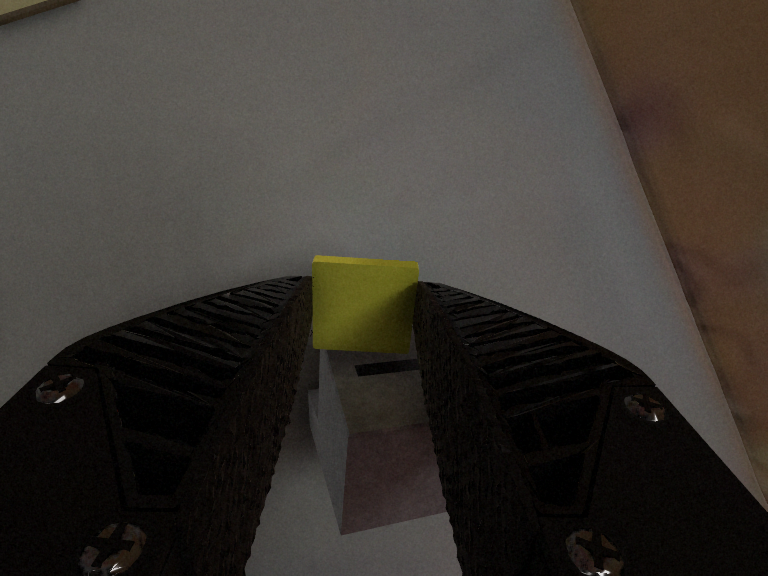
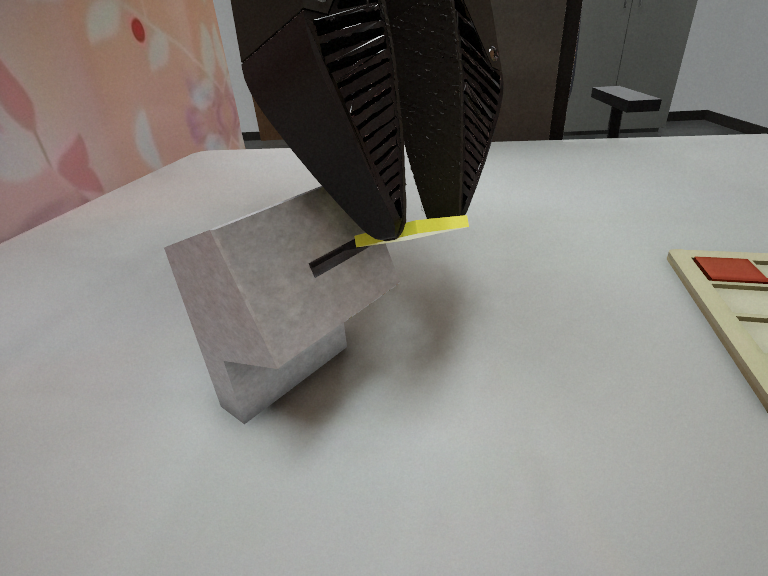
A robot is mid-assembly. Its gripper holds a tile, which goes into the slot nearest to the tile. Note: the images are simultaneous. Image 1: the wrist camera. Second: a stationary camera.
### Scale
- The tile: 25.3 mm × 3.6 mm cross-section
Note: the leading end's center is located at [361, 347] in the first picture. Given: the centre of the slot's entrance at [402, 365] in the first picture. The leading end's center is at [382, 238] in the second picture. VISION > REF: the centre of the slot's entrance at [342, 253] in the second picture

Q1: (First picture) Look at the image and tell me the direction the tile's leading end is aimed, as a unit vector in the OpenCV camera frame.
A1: [-0.07, 0.88, 0.48]
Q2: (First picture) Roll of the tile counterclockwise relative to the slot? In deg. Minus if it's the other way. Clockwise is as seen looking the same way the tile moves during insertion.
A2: -16
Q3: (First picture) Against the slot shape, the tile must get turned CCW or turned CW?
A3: CCW
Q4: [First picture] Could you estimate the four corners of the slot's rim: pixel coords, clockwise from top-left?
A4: [354, 365], [441, 356], [448, 366], [358, 376]
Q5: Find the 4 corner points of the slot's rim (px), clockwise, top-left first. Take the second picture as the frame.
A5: [308, 263], [366, 232], [371, 245], [314, 278]
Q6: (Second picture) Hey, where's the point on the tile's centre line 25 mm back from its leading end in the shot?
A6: [444, 223]
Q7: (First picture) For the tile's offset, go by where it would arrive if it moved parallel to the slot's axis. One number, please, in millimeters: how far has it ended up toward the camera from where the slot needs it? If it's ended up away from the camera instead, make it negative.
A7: +3.7 mm
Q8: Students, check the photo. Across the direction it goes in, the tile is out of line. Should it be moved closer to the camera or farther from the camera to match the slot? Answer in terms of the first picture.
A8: Farther
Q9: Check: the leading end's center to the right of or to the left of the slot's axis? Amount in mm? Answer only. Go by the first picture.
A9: left, 11.7 mm
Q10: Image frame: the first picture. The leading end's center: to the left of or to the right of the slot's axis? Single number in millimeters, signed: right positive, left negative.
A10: -11.7
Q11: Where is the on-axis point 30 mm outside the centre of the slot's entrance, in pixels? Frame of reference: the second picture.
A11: [411, 241]
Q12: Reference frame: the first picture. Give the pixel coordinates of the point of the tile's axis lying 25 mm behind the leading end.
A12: [366, 262]
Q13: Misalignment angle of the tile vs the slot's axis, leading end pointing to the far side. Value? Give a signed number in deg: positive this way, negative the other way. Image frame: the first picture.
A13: 1
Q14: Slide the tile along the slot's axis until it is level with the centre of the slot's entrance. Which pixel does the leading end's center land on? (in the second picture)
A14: [367, 241]
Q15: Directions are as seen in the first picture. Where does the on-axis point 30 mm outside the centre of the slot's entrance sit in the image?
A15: [415, 269]
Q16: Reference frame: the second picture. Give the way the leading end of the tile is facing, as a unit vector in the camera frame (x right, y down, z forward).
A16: [-0.70, 0.08, 0.71]
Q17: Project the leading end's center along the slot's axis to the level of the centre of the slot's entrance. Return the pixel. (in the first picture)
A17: [359, 369]
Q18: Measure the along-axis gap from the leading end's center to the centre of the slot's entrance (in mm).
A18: 7.4 mm
